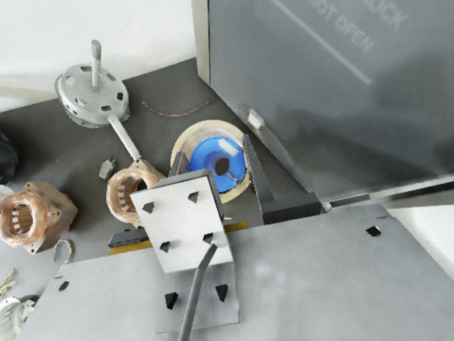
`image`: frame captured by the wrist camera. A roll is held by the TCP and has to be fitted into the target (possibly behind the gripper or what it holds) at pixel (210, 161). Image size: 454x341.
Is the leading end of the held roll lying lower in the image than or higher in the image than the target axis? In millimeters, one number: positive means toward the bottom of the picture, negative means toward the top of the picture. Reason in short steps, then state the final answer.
Leading end at (224, 167), target at (210, 161)
Gap along the axis ≈ 0.9 mm
Pushed straight in, it lands at (224, 167)
Its miss has a component of 6.5 px toward the bottom of the picture
Scale that way ≈ 0.88 px/mm
Offset = 6.5 / 0.88 = 7.4 mm
Answer: 7.4

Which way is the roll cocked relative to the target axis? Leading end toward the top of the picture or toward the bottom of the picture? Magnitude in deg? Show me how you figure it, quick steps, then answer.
Leading end at (224, 167)
30 mm back along its center line: (219, 165)
If it were straight, that would be at (219, 165)
The difference has a component of 0.5 px toward the top of the picture
At about 1.05 px/mm, that's 0.5 / 1.05 = 0.5 mm
Its back end leans asin(0.5 / 30) = 1° that way, so its leading end points toward the bottom of the picture
Answer: 1° down

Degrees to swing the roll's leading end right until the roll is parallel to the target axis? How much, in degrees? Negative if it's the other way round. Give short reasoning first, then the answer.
Leading end at (224, 167)
30 mm back along its center line: (219, 165)
If it were straight, that would be at (219, 165)
The difference has a component of 0.5 px right
At about 1.03 px/mm, that's 0.5 / 1.03 = 0.5 mm
Its back end leans asin(0.5 / 30) = 1° that way, so its leading end points left
Answer: 1

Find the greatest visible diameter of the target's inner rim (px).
70

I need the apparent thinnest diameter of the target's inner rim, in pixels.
67

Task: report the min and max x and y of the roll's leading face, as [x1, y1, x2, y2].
[203, 145, 247, 190]

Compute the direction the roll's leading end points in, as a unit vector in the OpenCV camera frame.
[0.15, 0.07, 0.99]

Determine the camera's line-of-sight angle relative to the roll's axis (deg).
11
